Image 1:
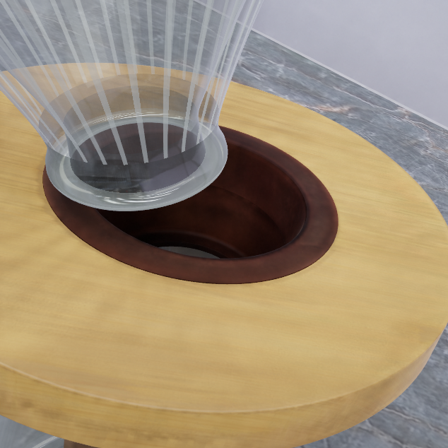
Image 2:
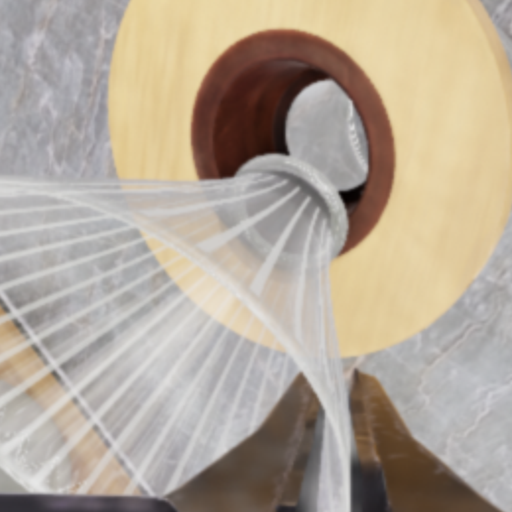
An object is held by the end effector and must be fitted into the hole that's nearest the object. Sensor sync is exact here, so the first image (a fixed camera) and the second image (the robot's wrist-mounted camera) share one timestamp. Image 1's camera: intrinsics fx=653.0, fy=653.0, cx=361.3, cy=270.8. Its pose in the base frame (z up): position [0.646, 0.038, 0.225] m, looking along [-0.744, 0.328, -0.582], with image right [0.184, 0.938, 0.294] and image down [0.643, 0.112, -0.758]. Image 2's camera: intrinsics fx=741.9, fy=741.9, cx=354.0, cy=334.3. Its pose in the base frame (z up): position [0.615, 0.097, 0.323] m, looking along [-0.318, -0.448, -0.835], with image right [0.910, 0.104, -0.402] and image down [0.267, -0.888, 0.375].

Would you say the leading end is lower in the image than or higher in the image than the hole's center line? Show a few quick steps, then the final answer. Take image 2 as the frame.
Leading end at [289, 212], hole at [287, 153]
Gap along the axis ≈ 8.5 mm
Pushed straight in, it lands at [304, 204]
Its miss has a component of 54.3 px toward the bottom of the picture
Scale that way ≈ 3.79 px/mm
Offset = 54.3 / 3.79 = 14.3 mm
Answer: Lower
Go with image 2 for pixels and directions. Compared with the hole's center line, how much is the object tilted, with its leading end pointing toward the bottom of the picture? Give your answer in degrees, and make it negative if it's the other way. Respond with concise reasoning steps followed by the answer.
Leading end at [289, 212]
50 mm back along its center line: [192, 324]
If it were straight, that would be at [174, 269]
The difference has a component of 58.8 px toward the bottom of the picture
At about 4.77 px/mm, that's 58.8 / 4.77 = 12.3 mm
Its back end leans asin(12.3 / 50) = 14° that way, so its leading end points toward the top of the picture
Answer: -14
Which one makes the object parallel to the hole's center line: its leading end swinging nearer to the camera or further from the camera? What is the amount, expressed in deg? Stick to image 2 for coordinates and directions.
Further, 4 degrees
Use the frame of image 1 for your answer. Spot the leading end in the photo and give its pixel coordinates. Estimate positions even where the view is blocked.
[140, 159]
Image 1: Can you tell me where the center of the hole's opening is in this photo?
[201, 188]
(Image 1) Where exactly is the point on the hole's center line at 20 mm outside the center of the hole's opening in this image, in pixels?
[216, 104]
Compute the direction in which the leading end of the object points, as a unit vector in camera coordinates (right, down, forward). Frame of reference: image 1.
[-0.07, 0.72, 0.69]
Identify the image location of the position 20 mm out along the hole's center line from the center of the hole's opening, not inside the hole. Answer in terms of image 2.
[248, 167]
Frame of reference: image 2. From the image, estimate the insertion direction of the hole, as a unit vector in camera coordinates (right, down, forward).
[0.40, -0.37, 0.84]
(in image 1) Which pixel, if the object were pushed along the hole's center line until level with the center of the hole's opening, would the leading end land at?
[136, 195]
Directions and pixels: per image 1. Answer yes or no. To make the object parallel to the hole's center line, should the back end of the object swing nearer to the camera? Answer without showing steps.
No
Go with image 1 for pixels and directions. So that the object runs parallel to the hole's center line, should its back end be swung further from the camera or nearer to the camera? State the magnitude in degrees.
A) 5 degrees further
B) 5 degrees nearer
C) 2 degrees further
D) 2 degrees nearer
A
